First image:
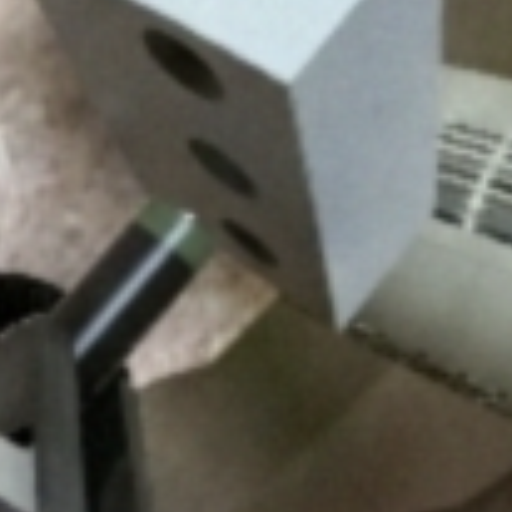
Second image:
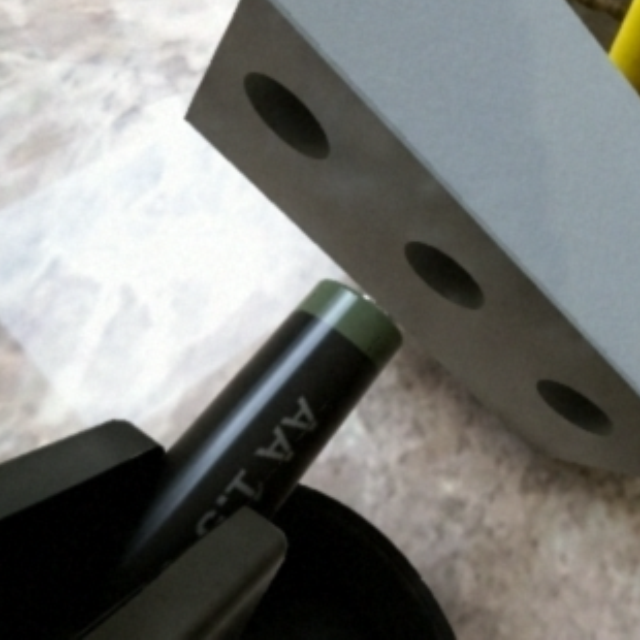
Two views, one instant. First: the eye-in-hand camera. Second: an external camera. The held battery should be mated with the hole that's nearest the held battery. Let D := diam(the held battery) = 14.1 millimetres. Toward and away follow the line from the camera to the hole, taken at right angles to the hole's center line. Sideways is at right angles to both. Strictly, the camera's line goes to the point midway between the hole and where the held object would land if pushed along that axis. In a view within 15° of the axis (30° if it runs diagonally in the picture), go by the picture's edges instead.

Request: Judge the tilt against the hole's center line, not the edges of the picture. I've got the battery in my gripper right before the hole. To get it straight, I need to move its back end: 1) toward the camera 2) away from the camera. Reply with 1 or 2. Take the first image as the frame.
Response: 1
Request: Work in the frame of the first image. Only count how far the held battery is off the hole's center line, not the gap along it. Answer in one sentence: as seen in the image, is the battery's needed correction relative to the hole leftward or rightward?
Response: Its needed correction is leftward.
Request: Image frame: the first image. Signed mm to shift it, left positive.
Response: 1 mm
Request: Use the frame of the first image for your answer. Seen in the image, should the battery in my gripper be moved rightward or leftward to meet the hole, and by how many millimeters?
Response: Leftward, 1 mm
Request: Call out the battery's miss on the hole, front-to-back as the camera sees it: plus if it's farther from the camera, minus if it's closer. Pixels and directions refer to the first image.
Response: -8 mm
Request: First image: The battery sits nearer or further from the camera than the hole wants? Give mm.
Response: Nearer, 8 mm.
